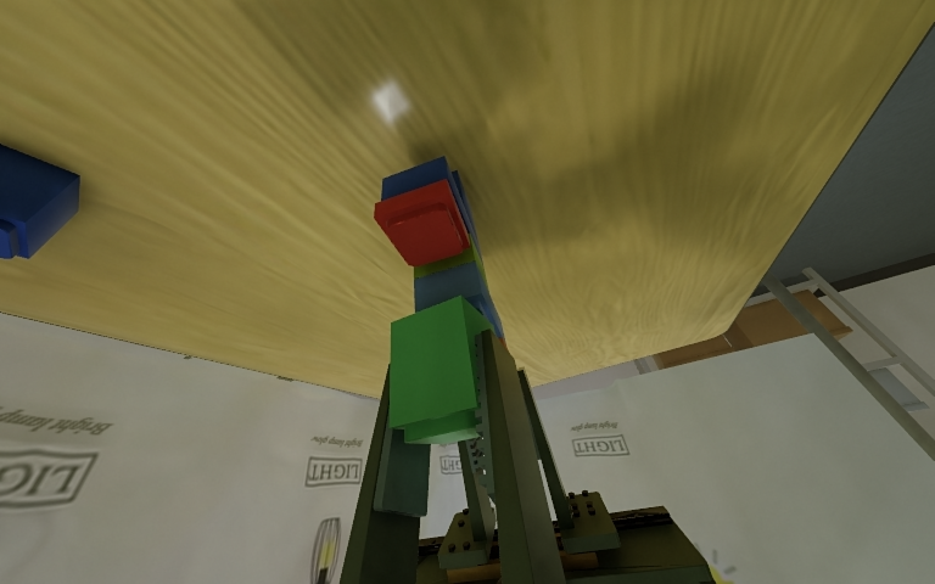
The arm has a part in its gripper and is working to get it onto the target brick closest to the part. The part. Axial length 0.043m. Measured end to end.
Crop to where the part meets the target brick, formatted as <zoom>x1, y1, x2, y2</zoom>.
<zoom>270, 100, 650, 480</zoom>
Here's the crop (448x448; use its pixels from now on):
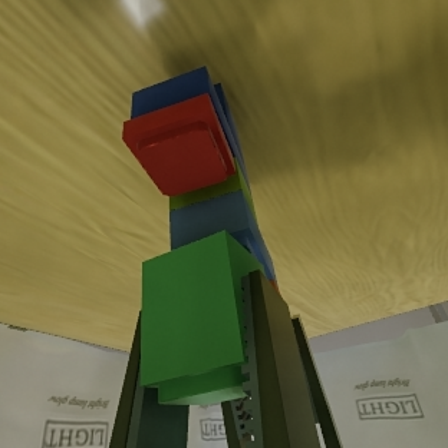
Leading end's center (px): (206, 263)
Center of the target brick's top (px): (184, 167)
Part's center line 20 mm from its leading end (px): (212, 317)
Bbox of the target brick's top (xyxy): [131, 126, 230, 199]
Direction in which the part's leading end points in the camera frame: [-0.13, -0.83, 0.54]
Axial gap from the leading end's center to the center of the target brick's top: 29.9 mm
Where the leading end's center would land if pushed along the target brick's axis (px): (200, 200)
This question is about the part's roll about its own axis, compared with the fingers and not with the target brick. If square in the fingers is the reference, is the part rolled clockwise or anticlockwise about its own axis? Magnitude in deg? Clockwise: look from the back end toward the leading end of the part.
0°
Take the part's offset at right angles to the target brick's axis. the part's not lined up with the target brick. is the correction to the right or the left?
to the left
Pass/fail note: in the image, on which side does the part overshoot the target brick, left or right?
Right
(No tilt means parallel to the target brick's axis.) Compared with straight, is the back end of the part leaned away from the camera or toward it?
Away from the camera
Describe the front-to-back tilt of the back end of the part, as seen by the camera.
Leaning away from the camera
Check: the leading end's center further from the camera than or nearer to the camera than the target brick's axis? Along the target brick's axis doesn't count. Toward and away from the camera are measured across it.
Further
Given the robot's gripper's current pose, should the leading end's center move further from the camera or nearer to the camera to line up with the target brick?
Nearer
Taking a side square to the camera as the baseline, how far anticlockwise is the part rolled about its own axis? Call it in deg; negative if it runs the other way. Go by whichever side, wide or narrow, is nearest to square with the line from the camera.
28
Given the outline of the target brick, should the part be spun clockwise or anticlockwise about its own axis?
Clockwise
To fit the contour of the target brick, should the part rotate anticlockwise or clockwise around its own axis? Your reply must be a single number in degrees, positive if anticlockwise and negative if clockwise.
-11
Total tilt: 2°
